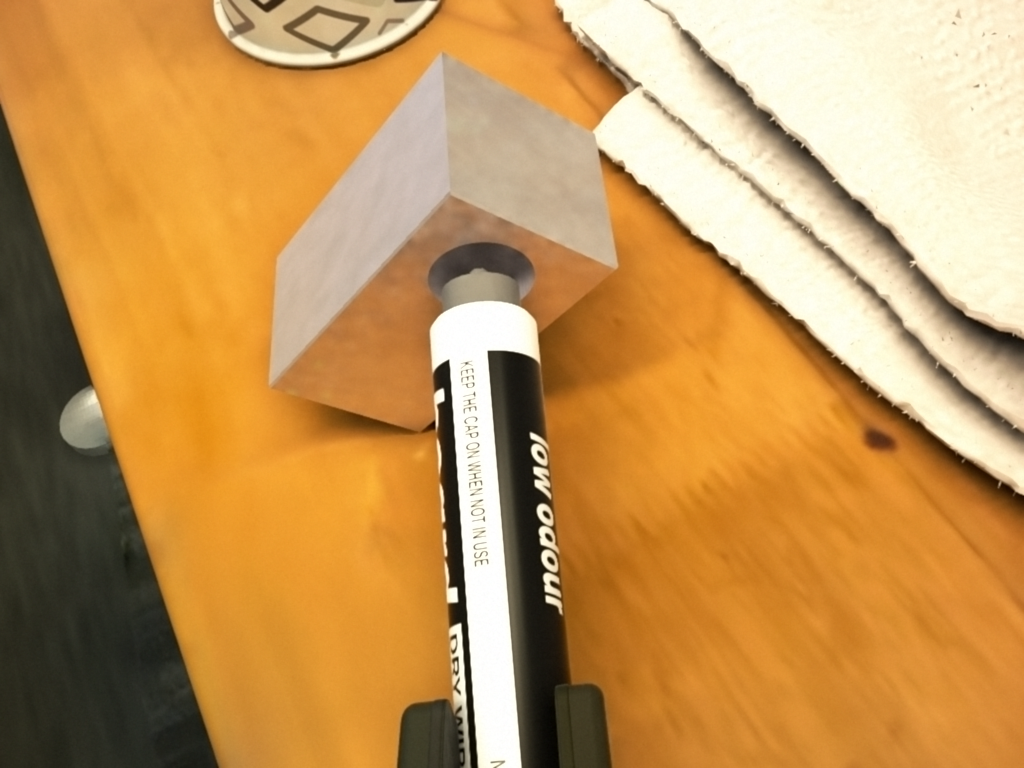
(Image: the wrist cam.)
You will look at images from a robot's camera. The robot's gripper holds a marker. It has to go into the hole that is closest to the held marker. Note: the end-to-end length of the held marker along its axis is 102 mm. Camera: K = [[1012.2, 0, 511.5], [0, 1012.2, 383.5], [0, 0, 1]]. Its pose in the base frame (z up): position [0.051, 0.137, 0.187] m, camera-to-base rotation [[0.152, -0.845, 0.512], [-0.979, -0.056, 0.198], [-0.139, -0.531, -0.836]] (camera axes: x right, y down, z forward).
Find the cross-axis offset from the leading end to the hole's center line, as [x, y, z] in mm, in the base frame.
[0.0, 0.0, -3.1]
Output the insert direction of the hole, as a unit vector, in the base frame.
[0.97, 0.23, 0.00]
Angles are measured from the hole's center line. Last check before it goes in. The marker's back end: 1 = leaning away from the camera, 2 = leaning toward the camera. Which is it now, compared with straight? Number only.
1
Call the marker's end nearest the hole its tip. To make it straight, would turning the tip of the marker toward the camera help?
No
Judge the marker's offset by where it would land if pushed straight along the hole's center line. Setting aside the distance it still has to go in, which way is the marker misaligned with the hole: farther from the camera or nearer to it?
Nearer
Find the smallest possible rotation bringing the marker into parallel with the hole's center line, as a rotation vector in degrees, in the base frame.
[-2, 10, 1]
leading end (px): (478, 269)
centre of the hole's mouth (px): (481, 278)
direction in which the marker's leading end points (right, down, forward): [-0.08, -0.92, 0.38]
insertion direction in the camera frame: [-0.08, -0.84, 0.54]
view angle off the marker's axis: 61 deg
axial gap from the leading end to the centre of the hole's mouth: 0.4 mm
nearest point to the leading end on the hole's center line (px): (481, 280)
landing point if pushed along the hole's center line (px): (478, 267)
